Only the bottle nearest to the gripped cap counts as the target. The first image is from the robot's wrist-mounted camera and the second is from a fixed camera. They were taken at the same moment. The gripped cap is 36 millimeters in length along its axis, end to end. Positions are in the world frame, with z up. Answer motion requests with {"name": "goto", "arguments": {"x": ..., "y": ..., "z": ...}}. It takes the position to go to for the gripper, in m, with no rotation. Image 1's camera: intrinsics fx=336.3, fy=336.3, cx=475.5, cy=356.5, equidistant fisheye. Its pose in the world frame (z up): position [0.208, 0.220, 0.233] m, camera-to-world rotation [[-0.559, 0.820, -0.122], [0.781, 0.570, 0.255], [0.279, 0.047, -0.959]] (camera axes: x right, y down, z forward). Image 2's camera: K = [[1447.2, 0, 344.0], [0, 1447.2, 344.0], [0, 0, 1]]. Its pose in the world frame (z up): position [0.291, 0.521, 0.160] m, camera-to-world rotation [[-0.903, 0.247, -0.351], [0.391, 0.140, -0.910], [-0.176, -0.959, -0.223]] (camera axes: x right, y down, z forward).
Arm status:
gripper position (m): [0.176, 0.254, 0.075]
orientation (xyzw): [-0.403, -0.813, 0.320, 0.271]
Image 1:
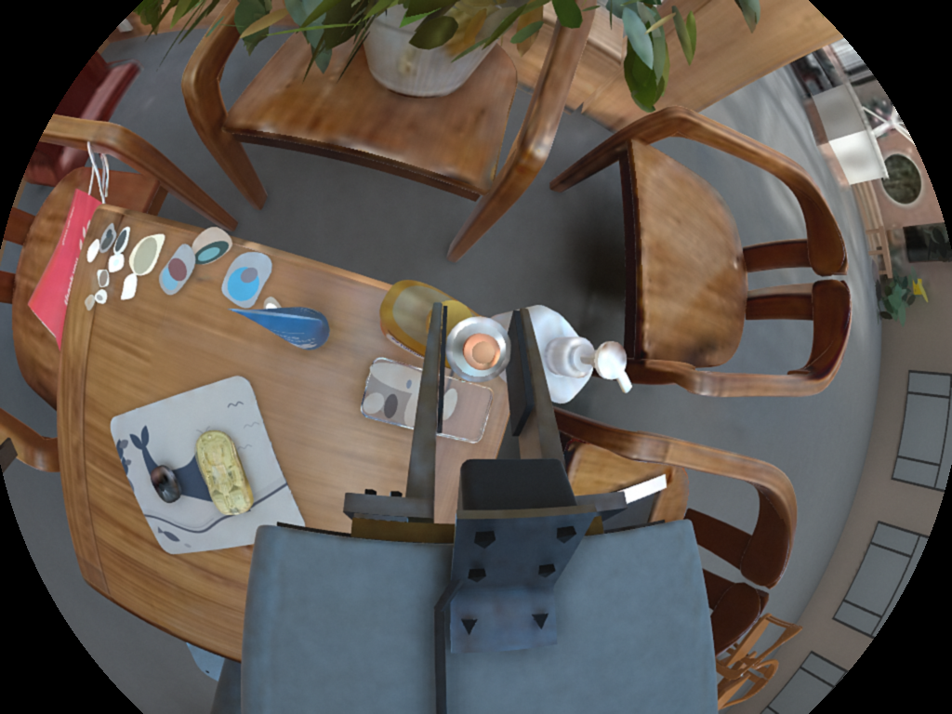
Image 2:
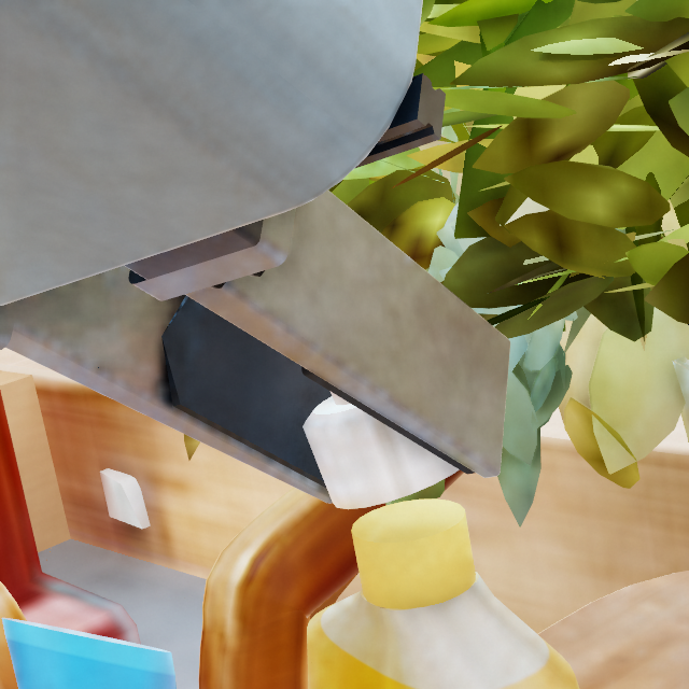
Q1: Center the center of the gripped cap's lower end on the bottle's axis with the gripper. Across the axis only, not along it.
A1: {"name": "goto", "arguments": {"x": 0.170, "y": 0.238, "z": 0.075}}
